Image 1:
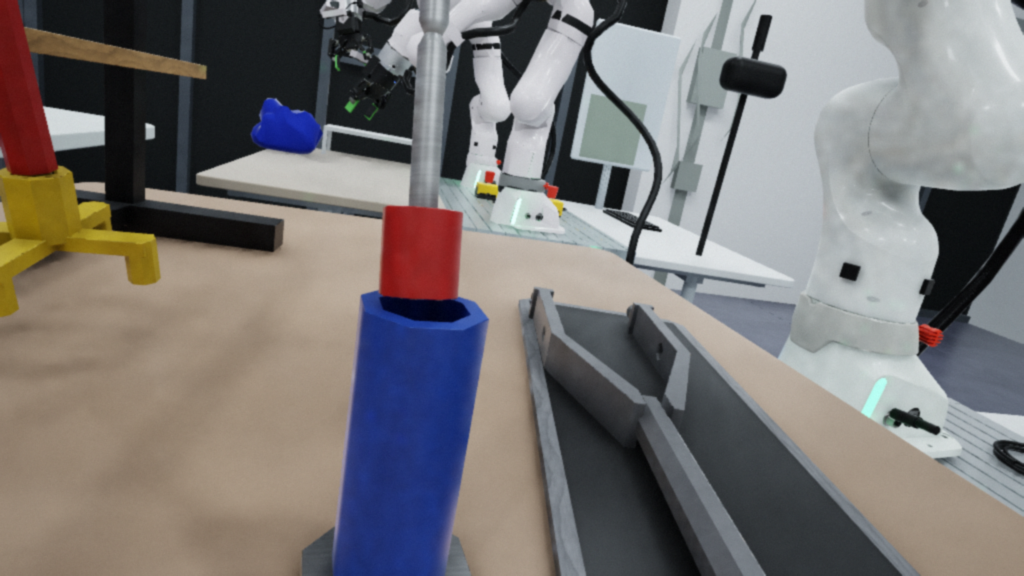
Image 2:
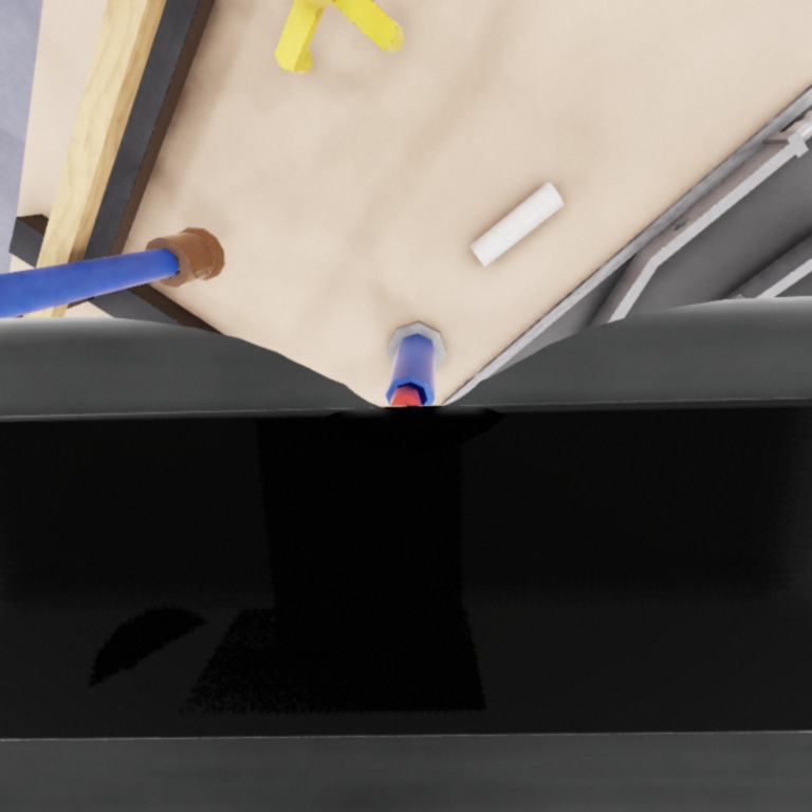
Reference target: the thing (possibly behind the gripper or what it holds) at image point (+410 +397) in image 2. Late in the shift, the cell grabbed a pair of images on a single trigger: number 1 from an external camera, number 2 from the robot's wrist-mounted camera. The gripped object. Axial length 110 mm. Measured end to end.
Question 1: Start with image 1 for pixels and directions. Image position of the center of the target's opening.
(424, 306)

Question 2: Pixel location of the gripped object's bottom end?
(417, 296)

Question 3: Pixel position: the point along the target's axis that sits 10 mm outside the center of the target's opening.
(430, 267)

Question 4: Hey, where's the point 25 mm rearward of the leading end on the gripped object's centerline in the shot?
(424, 192)

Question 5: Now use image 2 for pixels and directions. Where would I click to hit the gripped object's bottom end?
(405, 399)

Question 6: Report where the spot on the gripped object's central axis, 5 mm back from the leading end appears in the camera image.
(405, 401)

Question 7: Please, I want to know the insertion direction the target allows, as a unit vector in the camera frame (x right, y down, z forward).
[0.08, -0.50, 0.86]

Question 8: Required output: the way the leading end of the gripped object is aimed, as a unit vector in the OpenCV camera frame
[0.00, -0.30, 0.95]

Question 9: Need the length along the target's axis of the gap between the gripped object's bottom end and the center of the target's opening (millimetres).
2.8

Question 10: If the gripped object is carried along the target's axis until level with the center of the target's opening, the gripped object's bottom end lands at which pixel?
(406, 397)

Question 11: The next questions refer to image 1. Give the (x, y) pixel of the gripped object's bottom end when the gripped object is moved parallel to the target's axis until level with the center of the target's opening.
(416, 307)

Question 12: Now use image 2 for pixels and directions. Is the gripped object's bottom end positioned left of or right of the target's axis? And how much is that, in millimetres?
2.5 mm left

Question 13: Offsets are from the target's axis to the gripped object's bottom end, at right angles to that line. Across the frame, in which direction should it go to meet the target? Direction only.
right

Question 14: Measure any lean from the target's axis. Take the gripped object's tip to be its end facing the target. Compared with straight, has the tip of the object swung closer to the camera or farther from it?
farther

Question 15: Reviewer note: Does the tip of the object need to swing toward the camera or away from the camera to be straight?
The tip needs to swing 13.0° toward the camera.

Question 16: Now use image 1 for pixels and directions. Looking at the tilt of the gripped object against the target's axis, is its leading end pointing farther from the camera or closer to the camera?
Closer

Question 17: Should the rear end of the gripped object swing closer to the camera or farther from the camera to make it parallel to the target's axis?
Closer

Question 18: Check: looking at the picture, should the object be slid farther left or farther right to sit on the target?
Farther right
